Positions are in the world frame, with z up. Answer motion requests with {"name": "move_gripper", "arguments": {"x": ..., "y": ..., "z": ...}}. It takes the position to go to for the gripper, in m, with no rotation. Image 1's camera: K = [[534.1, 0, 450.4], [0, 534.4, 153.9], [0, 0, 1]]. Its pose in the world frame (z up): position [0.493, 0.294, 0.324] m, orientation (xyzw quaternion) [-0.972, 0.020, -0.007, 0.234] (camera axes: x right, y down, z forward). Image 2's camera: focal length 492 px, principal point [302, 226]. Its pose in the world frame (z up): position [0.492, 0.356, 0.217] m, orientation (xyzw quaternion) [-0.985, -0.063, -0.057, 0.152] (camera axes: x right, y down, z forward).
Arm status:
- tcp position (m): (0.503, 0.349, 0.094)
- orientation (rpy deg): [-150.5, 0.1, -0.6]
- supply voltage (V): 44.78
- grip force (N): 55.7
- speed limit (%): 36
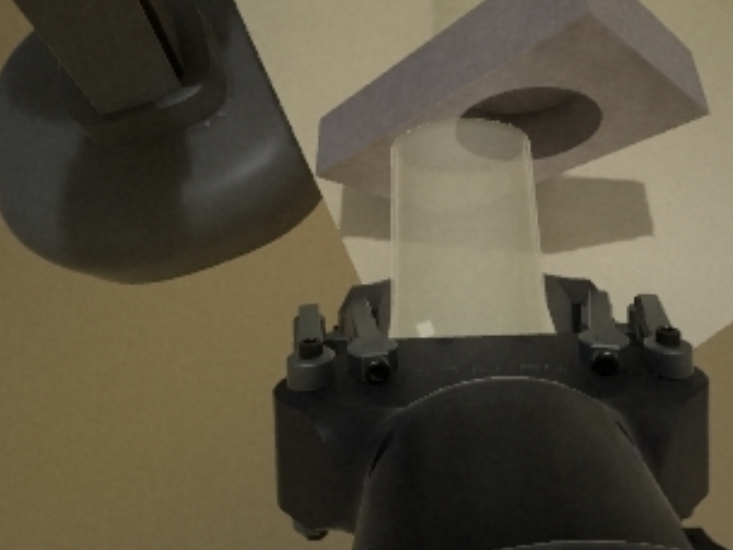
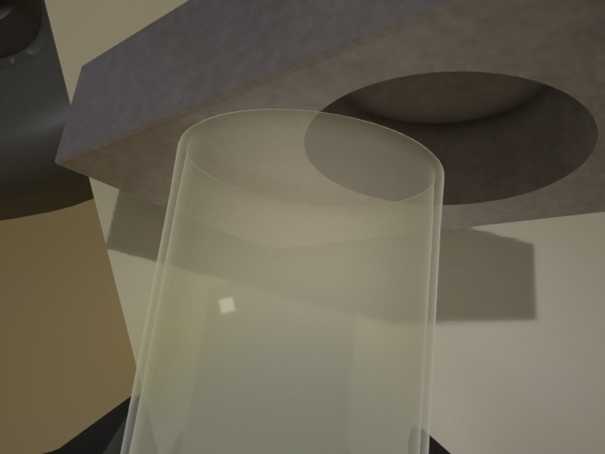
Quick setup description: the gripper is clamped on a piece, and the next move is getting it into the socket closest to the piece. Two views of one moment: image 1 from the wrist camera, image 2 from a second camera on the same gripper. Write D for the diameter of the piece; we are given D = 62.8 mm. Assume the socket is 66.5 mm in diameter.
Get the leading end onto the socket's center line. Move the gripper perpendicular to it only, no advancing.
{"name": "move_gripper", "arguments": {"x": 0.534, "y": 0.349, "z": 0.098}}
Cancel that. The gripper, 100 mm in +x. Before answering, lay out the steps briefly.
Now at (0.503, 0.349, 0.094)
Move by (0.100, 0.000, 0.000)
x: 0.503 + 0.100 = 0.603
y: 0.349 + 0.000 = 0.349
z: 0.094 + 0.000 = 0.094
Answer: {"name": "move_gripper", "arguments": {"x": 0.603, "y": 0.349, "z": 0.094}}
